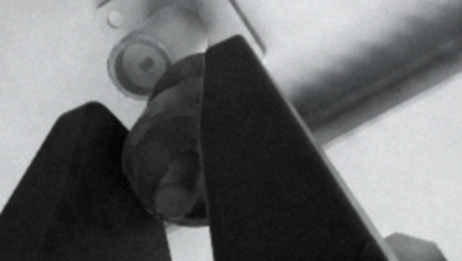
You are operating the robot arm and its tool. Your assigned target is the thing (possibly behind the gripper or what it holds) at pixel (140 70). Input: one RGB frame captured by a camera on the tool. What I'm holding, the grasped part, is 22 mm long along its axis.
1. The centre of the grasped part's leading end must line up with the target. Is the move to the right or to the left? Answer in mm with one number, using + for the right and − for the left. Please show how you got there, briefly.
Leading end at (214, 111), target at (140, 70)
Gap along the axis ≈ 1.5 mm
Pushed straight on, it lands at (218, 106)
Its miss has a component of 76.2 px to the right
Scale that way ≈ 8.37 px/mm
Offset = 76.2 / 8.37 = 9.1 mm
Answer: -9.1

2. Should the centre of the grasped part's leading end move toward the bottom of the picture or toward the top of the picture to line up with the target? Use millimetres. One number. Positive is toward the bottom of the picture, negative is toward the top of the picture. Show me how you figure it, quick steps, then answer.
Leading end at (214, 111), target at (140, 70)
Gap along the axis ≈ 1.5 mm
Pushed straight on, it lands at (218, 106)
Its miss has a component of 32.8 px toward the bottom of the picture
Scale that way ≈ 8.19 px/mm
Offset = 32.8 / 8.19 = 4.0 mm
Answer: -4.0

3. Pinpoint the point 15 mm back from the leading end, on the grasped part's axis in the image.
(188, 167)

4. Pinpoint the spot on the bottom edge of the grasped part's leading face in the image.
(217, 169)

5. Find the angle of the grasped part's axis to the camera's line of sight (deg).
24

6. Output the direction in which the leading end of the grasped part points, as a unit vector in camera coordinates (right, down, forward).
[0.07, -0.31, 0.95]

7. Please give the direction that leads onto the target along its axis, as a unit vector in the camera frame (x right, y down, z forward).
[0.15, -0.30, 0.94]

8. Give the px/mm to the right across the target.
8.3

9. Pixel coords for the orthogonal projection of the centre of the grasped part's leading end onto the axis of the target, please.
(136, 74)
